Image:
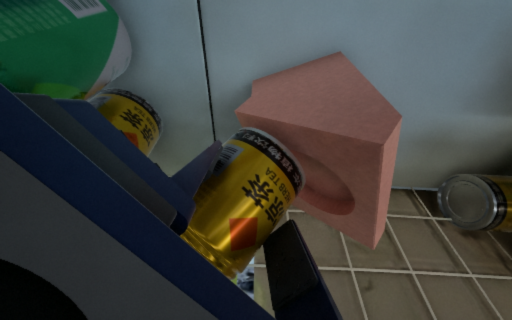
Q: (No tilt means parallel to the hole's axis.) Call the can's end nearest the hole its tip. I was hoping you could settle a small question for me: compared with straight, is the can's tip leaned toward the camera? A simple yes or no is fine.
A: No

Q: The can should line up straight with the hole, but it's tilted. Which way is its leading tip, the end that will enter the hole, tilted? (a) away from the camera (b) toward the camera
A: a

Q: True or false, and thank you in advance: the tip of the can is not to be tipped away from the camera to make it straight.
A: True

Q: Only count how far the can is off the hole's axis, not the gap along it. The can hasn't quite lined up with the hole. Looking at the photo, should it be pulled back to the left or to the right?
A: It should be pulled back to the right.

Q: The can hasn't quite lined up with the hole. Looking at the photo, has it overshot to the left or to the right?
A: It has overshot to the left.

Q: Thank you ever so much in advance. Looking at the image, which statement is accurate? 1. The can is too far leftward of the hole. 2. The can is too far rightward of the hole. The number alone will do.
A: 1

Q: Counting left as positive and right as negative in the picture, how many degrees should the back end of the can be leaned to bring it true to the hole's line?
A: 2°
